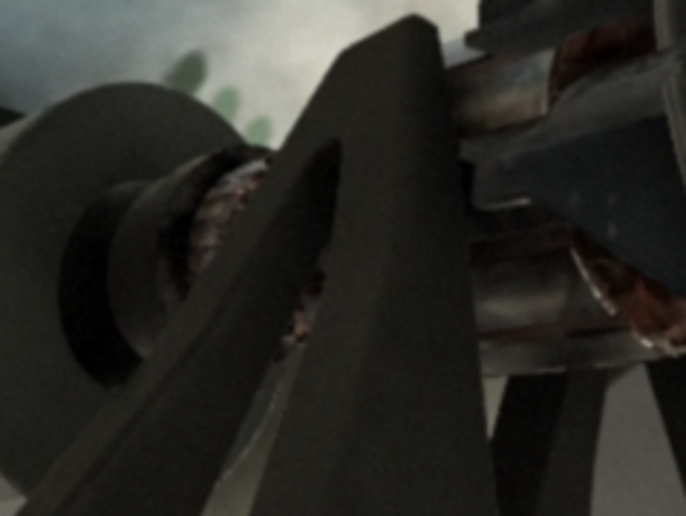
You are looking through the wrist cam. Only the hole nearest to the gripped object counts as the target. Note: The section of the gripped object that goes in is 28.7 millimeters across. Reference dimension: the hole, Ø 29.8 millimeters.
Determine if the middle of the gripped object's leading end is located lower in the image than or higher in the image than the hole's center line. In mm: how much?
higher, 0.3 mm
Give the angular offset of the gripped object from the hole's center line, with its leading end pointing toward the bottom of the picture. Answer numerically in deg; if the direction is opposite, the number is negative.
-2.6
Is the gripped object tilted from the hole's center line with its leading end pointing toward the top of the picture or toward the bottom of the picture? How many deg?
up, 2.6 degrees
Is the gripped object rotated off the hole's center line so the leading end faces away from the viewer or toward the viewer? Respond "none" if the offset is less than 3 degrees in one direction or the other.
away
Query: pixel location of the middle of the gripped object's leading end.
(187, 267)
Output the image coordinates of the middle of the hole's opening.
(145, 283)
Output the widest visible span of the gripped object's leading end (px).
199 px
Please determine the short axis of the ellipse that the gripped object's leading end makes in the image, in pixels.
159 px
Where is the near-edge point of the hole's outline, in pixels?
(58, 312)
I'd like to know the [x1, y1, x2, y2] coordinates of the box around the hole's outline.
[57, 180, 224, 396]
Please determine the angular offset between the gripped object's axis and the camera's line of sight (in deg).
29.8 degrees
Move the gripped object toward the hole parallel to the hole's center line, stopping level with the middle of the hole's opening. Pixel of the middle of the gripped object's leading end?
(145, 281)
